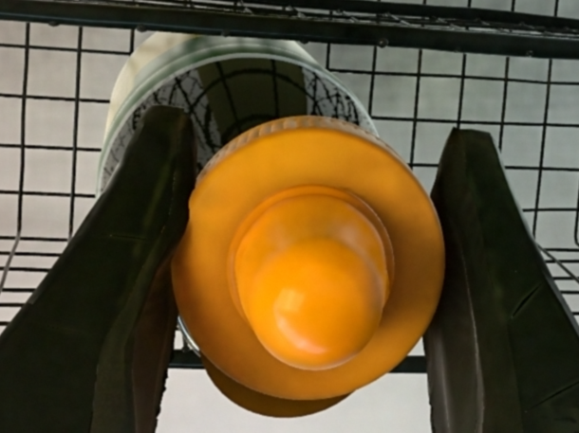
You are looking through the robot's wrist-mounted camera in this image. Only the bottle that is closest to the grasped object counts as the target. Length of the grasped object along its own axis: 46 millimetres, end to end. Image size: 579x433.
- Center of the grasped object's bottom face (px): [307, 241]
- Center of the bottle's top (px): [295, 328]
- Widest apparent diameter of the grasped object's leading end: 255 px
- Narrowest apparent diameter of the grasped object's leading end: 248 px
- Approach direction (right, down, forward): [-0.25, -0.16, 0.96]
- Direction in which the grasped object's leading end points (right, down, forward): [-0.14, 0.02, 0.99]
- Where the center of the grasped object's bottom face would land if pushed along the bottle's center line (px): [301, 228]
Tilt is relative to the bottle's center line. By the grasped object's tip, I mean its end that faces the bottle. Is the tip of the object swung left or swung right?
It's swung right.
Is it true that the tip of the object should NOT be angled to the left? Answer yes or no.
no
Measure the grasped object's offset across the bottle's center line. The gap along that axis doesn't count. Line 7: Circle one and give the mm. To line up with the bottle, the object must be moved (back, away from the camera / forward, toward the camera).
Back, away from the camera, 12.5 mm
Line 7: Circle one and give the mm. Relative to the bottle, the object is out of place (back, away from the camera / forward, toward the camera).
Forward, toward the camera, 12.5 mm
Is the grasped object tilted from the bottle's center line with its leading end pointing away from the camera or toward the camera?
Away
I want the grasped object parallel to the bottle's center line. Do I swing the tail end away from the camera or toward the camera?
Away
